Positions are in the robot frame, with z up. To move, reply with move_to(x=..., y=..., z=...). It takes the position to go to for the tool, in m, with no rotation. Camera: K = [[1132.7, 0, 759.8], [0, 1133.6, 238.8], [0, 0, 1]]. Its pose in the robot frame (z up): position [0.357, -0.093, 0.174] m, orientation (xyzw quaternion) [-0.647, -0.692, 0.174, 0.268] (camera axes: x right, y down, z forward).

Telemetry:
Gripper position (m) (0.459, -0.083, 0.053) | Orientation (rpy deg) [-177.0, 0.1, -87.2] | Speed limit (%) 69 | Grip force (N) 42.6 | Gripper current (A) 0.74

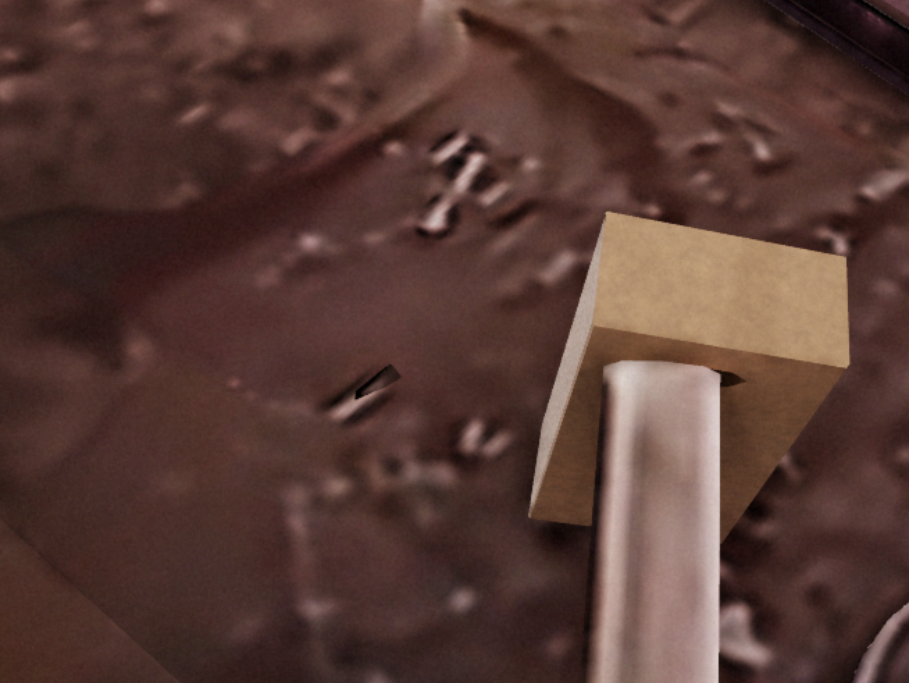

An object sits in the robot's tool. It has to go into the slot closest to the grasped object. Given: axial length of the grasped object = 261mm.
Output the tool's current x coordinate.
0.459
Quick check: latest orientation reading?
[-177.0, 0.1, -87.2]
